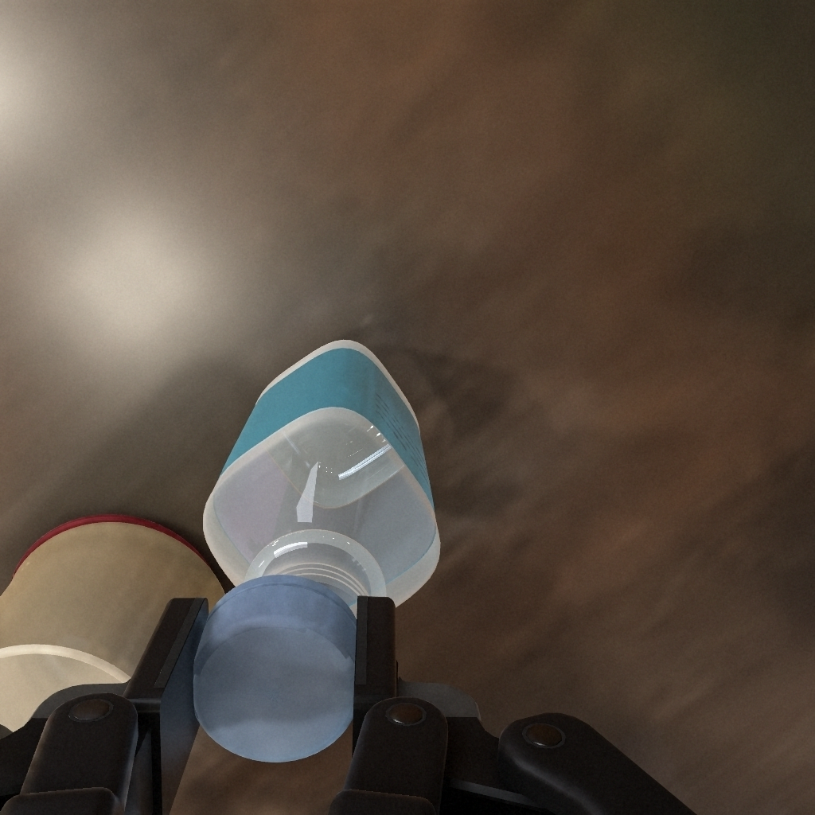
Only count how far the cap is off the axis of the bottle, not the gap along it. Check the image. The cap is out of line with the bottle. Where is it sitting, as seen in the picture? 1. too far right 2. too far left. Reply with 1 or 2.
2
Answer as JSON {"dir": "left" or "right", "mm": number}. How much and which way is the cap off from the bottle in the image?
{"dir": "left", "mm": 5.0}
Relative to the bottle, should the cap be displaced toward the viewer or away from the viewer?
Away from the viewer
